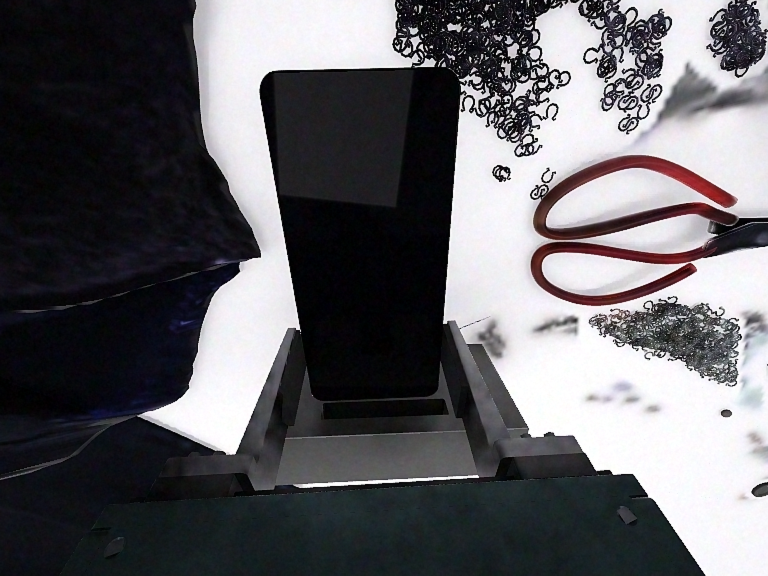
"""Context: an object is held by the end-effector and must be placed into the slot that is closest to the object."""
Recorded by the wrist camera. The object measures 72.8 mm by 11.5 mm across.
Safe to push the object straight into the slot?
No. Shift the object 5.6 mm to the right and 5.5 mm nearer to the camera. Then guide it straight in.
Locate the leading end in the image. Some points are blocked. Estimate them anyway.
(375, 392)
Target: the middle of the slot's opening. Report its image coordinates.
(384, 408)
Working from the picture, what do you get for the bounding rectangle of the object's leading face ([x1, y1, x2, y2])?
[317, 382, 432, 402]
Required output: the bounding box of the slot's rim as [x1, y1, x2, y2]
[320, 398, 449, 419]
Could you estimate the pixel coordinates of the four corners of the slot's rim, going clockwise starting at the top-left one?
(322, 402), (444, 398), (449, 414), (320, 419)
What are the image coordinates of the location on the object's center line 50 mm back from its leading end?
(372, 321)
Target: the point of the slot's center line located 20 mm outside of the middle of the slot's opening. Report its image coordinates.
(385, 382)
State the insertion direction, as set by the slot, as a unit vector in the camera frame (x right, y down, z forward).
[-0.01, 0.90, 0.43]
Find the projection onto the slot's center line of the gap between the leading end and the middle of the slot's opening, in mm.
7.6 mm
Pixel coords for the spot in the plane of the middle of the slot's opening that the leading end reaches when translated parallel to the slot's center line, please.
(375, 401)
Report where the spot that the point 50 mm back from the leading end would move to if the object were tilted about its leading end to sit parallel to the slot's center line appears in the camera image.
(374, 320)
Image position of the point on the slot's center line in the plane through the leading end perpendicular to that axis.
(384, 398)
